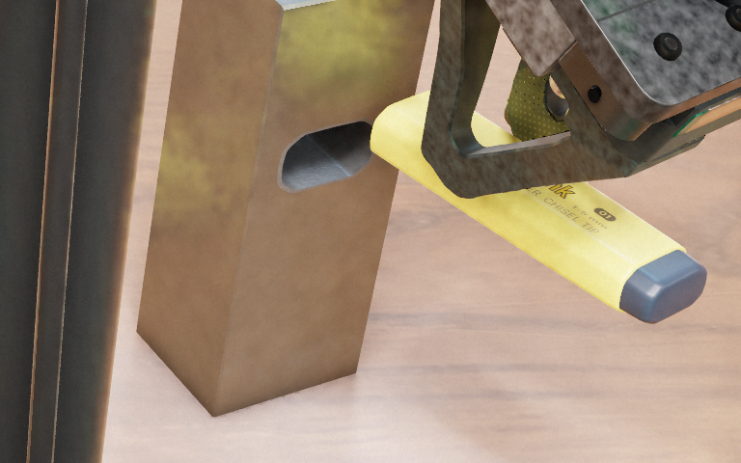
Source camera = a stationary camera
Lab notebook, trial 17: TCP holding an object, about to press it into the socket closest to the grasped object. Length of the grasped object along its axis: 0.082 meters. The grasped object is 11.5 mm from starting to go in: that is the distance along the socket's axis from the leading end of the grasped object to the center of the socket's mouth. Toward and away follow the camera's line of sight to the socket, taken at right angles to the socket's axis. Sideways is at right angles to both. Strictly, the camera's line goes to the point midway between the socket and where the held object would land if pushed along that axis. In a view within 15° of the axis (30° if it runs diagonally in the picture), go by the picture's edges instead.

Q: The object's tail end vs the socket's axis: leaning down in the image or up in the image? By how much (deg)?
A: 7 degrees up

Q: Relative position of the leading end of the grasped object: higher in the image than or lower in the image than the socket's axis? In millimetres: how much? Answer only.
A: 18.2 mm higher

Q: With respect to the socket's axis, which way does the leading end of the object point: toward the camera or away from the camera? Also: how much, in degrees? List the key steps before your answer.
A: Leading end at [408, 121]
50 mm back along its center line: [566, 224]
If it were straight, that would be at [543, 239]
The difference has a component of 9.1 px away from the camera
At about 2.62 px/mm, that's 9.1 / 2.62 = 3.5 mm
Its tail end leans asin(3.5 / 50) = 4° that way, so its leading end points toward the camera
=> 4 degrees toward
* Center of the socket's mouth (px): [329, 155]
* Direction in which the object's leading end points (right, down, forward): [-0.68, -0.48, 0.56]
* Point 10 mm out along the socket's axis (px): [353, 178]
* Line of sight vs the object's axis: 55 degrees
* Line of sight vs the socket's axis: 50 degrees
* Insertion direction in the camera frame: [-0.57, -0.54, 0.62]
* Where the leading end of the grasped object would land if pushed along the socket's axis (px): [379, 95]
